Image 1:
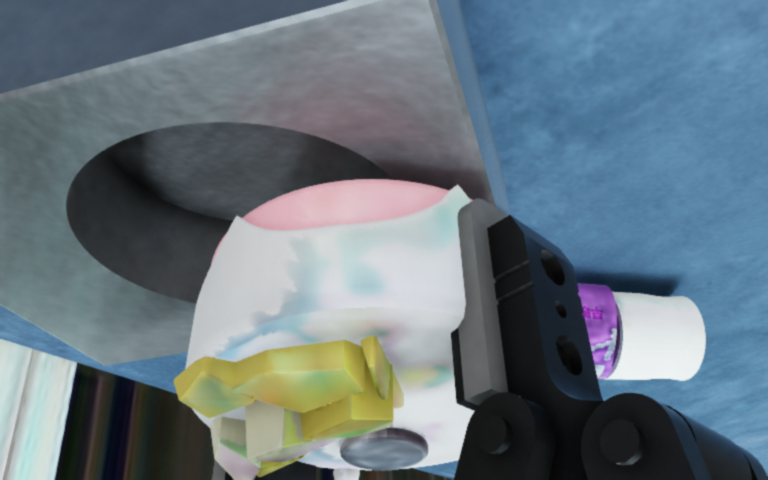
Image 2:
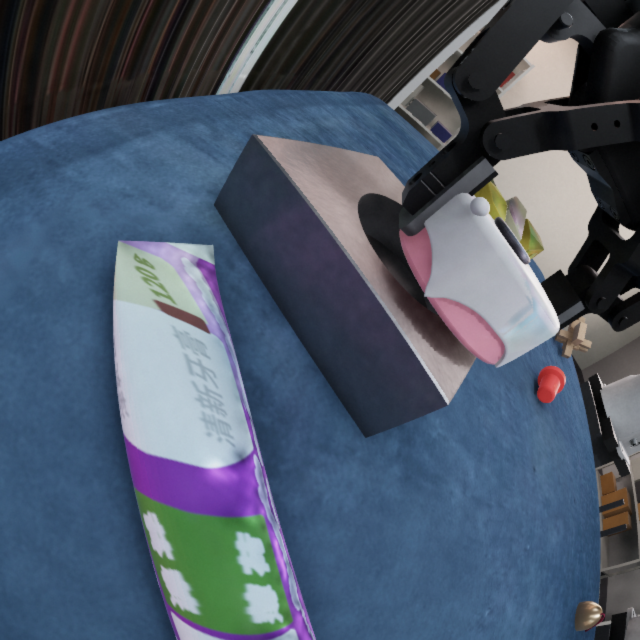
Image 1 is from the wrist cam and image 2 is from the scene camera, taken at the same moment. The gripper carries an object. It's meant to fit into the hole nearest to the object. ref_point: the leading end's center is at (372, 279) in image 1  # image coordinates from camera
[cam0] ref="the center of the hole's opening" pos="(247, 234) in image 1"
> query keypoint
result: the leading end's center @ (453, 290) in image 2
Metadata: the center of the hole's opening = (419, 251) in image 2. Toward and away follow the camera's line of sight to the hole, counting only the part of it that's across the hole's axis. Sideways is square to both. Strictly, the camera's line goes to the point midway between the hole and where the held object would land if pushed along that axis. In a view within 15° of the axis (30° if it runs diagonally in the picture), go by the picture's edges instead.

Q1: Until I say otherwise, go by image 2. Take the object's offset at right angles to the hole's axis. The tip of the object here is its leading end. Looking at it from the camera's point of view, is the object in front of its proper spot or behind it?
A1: front

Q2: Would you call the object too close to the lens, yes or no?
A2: Yes

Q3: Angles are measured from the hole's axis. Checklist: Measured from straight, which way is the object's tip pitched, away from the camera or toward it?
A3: The tip is pitched 5.3° toward the camera.

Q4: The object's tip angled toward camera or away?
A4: toward
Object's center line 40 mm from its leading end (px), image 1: (372, 462)
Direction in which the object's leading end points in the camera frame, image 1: [-0.01, -0.80, 0.60]
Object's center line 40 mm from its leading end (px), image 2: (533, 232)
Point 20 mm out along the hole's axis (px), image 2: (451, 224)
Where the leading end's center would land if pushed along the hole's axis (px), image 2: (439, 300)
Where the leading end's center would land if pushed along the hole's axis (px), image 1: (371, 247)
